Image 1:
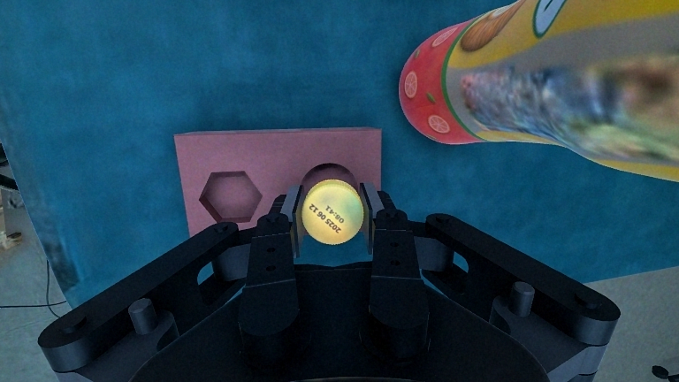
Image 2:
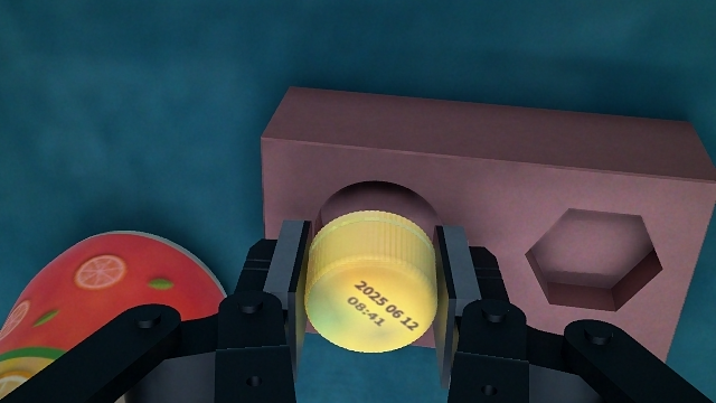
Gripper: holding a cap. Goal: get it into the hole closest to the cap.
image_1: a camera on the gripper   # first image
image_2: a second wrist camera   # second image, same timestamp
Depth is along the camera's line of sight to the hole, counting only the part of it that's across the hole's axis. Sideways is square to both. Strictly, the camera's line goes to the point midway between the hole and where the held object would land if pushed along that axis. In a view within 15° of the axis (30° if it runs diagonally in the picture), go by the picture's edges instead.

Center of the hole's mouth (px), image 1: (329, 192)
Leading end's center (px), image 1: (332, 207)
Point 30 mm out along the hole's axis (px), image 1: (335, 208)
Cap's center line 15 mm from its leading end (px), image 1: (332, 214)
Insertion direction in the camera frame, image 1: [-0.14, -0.25, 0.96]
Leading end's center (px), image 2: (371, 260)
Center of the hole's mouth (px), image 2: (379, 238)
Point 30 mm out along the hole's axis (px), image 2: (363, 309)
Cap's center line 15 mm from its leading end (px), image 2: (370, 304)
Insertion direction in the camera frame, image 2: [0.14, -0.50, 0.85]
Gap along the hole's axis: 16 mm
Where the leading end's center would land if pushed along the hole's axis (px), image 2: (379, 224)
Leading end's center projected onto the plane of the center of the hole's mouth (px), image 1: (329, 199)
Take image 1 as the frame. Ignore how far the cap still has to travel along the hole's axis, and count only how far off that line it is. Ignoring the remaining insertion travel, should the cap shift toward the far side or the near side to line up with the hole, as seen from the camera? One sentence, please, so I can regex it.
It should shift toward the near side.
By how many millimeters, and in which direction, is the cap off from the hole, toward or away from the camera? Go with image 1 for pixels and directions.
4 mm away from the camera
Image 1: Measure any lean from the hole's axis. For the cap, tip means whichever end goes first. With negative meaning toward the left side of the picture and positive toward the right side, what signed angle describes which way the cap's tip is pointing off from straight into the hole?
+4°
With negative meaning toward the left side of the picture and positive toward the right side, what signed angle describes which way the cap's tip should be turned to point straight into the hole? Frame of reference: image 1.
-4°
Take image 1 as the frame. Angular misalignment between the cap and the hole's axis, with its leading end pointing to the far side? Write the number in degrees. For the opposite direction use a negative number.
8
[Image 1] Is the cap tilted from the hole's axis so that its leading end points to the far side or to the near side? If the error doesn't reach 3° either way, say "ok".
Far side
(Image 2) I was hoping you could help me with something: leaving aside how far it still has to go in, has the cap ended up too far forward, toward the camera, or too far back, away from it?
forward
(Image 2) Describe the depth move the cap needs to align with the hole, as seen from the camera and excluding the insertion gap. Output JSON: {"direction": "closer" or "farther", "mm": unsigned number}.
{"direction": "farther", "mm": 4}
